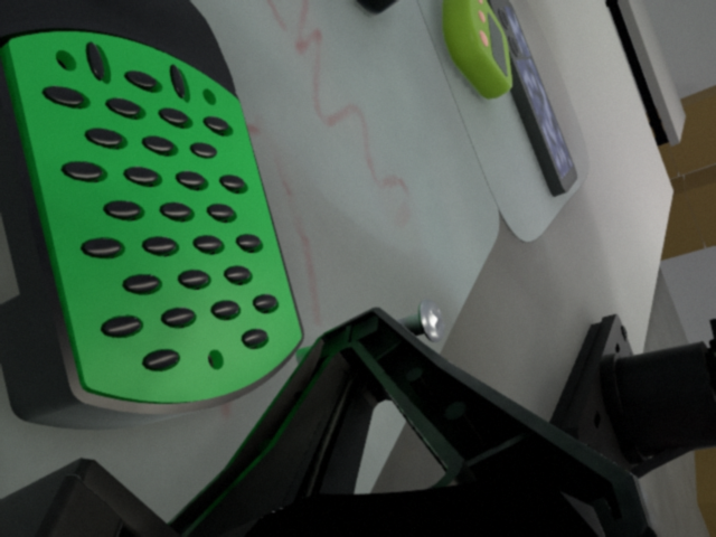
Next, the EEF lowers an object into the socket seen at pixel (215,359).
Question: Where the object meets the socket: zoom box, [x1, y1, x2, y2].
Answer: [150, 220, 440, 510]
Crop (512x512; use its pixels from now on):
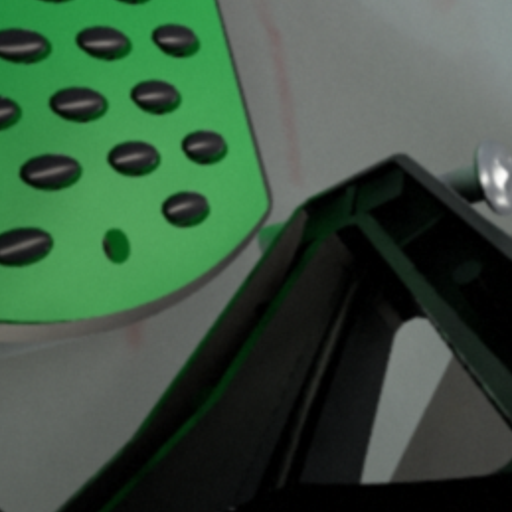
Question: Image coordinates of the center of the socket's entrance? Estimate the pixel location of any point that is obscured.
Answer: [116, 246]
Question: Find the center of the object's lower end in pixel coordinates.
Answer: [268, 243]
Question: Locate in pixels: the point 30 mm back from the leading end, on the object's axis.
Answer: [501, 176]
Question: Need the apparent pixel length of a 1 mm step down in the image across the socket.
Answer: 8.5
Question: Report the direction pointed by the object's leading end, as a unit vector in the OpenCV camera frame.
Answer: [-0.82, 0.29, 0.49]
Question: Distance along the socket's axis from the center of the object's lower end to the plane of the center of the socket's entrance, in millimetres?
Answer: 18 mm
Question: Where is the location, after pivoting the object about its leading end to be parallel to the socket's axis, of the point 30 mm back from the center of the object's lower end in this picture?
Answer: [498, 178]
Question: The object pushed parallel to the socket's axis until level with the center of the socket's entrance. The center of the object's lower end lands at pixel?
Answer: [152, 276]
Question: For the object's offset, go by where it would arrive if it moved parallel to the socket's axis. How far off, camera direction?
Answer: 4 mm too far from the camera.
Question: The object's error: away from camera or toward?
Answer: Away from the camera.
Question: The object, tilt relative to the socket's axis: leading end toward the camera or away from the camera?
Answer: toward
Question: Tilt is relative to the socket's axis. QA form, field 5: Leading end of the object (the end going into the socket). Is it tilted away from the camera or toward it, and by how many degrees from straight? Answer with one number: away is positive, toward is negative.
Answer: -2°
